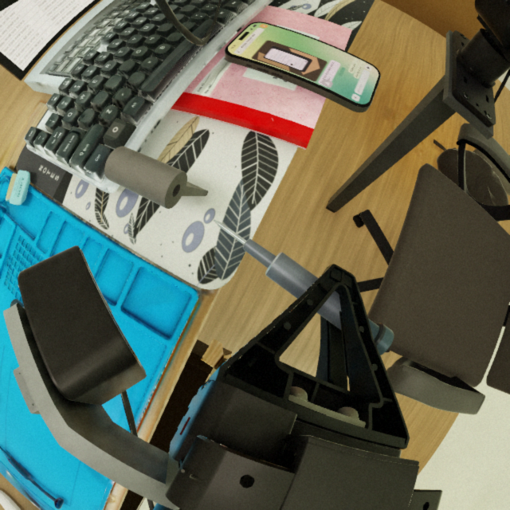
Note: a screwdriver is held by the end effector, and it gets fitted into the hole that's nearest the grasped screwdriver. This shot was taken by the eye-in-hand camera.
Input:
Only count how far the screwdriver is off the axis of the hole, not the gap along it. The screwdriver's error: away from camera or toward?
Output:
Toward the camera.

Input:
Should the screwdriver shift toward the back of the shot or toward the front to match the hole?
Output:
Toward the back

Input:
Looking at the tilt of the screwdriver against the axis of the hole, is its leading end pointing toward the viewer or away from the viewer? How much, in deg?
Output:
Away, 6.8°

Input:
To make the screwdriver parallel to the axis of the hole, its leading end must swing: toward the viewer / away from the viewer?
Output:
Toward

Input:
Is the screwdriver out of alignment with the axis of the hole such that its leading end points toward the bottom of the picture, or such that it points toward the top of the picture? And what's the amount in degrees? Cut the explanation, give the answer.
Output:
Up, 8.9°

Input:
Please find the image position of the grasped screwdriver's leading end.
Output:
(213, 220)

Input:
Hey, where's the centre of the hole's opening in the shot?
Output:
(176, 190)

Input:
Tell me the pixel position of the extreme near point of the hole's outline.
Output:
(173, 189)

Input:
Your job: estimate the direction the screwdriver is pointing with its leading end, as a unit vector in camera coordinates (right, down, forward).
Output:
[-0.80, -0.58, 0.13]

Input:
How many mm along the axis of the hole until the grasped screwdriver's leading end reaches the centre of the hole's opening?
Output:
30 mm

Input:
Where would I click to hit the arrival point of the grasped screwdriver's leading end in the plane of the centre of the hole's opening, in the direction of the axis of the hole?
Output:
(164, 196)
